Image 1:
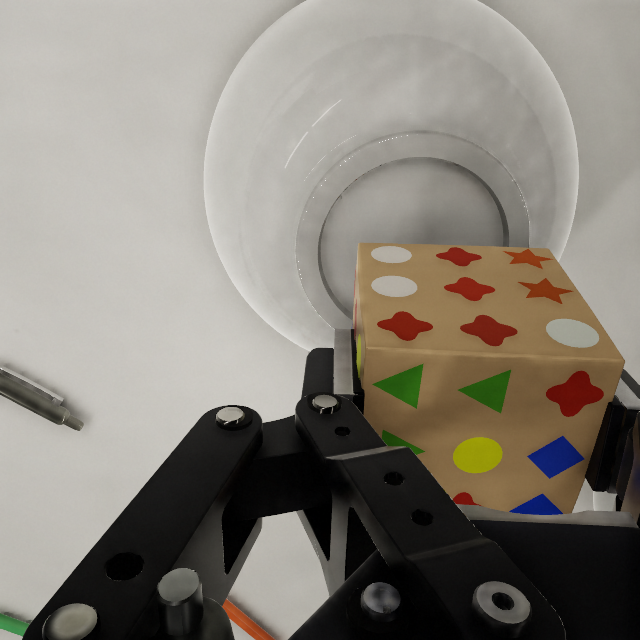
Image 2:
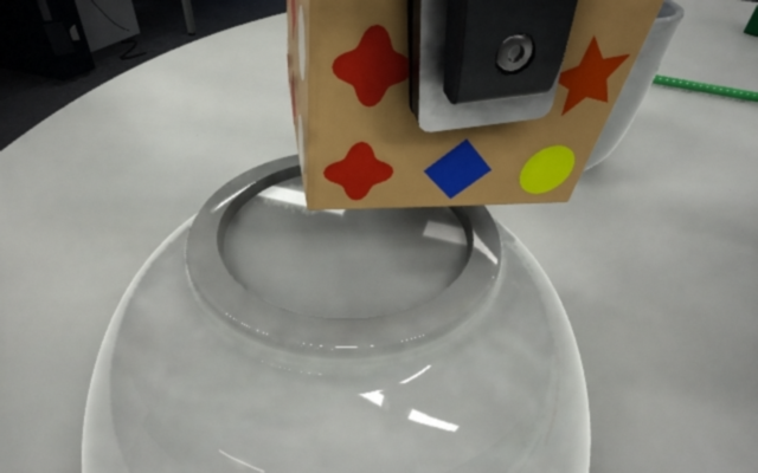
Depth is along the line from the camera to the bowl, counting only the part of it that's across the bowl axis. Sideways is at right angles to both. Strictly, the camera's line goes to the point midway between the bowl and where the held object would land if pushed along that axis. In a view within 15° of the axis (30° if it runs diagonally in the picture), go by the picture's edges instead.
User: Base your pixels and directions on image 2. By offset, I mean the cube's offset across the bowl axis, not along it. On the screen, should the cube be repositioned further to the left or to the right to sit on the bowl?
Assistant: It should be repositioned further to the left.
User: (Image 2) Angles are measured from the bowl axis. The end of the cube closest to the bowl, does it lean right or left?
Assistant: It leans left.
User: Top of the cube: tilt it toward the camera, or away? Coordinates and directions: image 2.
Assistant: Away
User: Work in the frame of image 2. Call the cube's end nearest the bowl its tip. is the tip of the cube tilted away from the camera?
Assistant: yes
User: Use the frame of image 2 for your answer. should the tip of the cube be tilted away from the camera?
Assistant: no
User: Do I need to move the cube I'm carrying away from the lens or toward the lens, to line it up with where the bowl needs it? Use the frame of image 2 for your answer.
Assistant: I need to move it toward the lens.
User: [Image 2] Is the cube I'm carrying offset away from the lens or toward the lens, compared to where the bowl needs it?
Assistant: It's offset away from the lens.
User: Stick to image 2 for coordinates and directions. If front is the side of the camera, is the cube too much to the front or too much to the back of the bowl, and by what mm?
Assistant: Too much to the back, 10.8 mm.
